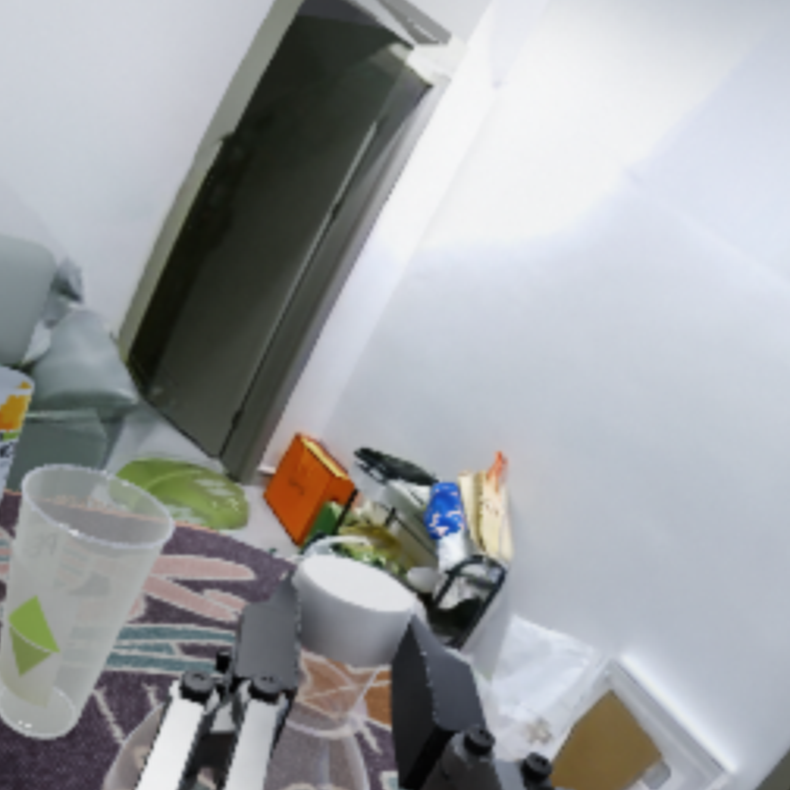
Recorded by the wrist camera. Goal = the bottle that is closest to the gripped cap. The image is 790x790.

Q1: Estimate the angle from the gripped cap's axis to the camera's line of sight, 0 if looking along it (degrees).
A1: 65°

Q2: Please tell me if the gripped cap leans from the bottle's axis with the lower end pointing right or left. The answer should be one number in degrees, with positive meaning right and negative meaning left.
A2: 7

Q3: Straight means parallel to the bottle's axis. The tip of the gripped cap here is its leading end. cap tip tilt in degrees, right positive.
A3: 7

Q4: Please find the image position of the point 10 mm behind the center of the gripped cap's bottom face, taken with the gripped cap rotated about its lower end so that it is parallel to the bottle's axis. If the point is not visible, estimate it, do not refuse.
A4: (355, 602)

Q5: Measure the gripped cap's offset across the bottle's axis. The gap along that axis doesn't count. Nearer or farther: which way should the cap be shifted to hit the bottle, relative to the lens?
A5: Nearer

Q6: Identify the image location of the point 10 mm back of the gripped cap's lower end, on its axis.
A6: (351, 600)

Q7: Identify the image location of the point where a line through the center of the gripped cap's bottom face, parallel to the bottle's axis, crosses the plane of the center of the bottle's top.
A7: (312, 679)

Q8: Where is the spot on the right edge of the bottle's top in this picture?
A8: (368, 717)

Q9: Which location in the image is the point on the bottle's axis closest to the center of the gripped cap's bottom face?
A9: (335, 637)

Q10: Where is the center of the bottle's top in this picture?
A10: (309, 684)

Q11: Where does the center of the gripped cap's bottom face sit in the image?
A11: (338, 632)

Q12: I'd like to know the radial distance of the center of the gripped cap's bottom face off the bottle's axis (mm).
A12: 3.2 mm
